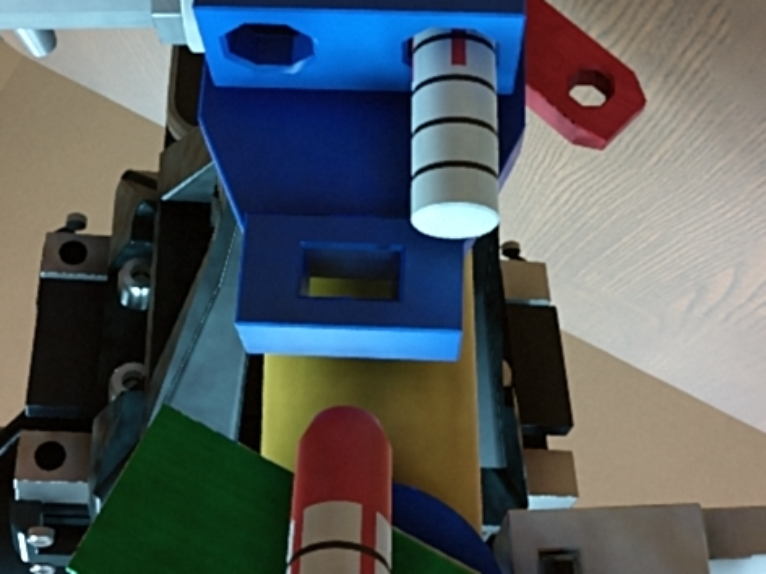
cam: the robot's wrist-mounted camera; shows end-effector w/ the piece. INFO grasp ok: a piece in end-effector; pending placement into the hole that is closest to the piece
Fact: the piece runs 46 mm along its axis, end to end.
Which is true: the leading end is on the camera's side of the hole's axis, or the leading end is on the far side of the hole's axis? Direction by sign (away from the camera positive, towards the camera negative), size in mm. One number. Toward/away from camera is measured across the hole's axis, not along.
-0.6

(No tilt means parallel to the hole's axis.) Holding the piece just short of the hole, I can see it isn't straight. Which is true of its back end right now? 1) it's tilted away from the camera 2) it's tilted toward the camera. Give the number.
2

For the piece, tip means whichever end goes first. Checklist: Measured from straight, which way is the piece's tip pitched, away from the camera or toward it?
The tip is pitched 27° away from the camera.

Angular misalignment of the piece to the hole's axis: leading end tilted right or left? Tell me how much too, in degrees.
1° right

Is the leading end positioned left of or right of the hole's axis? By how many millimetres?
10.0 mm right

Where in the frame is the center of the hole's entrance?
(269, 48)

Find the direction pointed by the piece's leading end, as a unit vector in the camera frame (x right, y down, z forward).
[0.03, -0.64, 0.77]

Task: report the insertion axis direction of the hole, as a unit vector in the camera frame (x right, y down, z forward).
[0.03, -0.92, 0.40]

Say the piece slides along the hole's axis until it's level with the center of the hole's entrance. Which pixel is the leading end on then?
(359, 50)

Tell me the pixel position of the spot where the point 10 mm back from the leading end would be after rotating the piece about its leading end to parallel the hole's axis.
(341, 532)

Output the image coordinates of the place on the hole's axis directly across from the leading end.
(242, 423)

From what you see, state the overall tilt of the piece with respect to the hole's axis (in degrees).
27
